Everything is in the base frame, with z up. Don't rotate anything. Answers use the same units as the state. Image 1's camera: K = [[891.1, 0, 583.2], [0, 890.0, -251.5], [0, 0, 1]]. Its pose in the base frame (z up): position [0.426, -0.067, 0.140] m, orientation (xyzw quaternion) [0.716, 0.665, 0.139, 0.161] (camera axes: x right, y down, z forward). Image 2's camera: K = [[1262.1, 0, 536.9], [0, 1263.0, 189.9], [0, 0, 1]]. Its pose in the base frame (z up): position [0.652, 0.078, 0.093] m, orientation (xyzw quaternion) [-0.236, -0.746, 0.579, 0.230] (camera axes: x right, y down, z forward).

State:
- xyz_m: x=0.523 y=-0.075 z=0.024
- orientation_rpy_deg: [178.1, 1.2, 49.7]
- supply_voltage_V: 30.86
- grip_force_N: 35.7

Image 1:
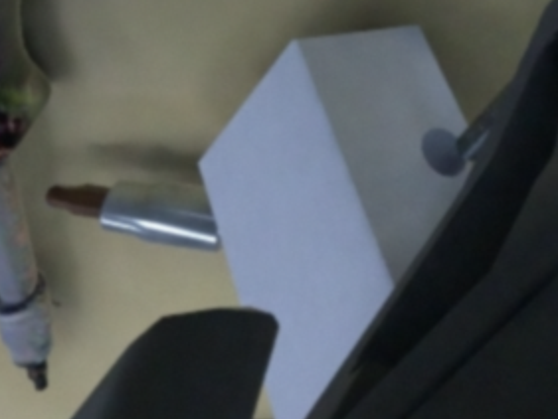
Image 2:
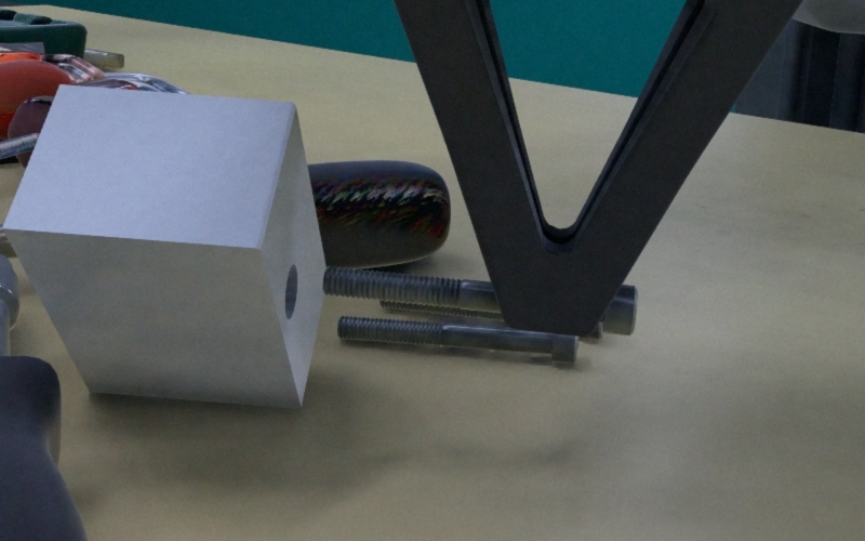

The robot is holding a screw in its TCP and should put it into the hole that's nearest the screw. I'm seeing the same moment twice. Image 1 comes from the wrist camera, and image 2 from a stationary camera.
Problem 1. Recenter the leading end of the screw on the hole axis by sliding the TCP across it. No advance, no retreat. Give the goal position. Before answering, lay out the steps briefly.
Now at x=0.523 y=-0.075 z=0.024
Move by x=-0.001 y=-0.001 z=-0.003
x: 0.523 - 0.001 = 0.522
y: -0.075 - 0.001 = -0.076
z: 0.024 - 0.003 = 0.021
So: x=0.522 y=-0.076 z=0.021
